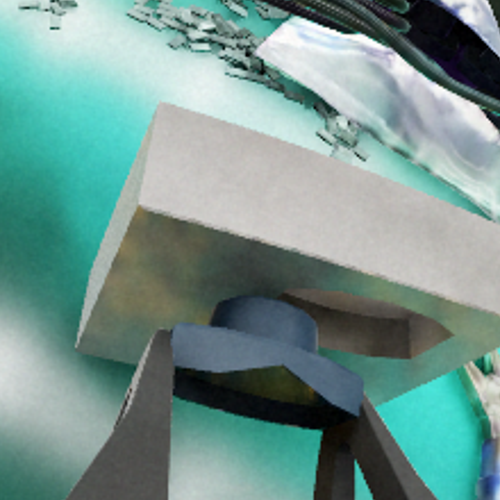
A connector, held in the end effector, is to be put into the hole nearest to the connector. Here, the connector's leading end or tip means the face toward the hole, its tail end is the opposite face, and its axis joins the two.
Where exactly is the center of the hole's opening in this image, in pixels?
[357, 327]
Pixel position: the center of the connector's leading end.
[266, 316]
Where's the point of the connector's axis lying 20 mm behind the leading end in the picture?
[255, 388]
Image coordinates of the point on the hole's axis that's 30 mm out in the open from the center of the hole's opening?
[356, 429]
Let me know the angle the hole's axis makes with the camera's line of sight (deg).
65 degrees
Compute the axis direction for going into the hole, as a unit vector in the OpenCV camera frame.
[0.09, -0.91, 0.40]
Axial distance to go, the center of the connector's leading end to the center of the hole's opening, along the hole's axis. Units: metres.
0.0046 m
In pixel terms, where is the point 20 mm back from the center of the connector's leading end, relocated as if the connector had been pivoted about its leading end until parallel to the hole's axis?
[261, 388]
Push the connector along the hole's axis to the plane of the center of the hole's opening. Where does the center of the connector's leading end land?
[267, 300]
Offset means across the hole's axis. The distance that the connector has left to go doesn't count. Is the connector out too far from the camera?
No
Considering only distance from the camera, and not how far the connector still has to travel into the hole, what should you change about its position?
Move it farther from the camera
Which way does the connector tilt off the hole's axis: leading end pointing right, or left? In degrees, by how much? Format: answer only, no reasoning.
right, 5 degrees
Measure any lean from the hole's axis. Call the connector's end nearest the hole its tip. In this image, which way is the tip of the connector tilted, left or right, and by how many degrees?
Right, 5 degrees
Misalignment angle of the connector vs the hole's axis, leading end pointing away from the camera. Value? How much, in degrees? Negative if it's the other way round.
-1
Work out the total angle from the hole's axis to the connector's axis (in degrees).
5 degrees
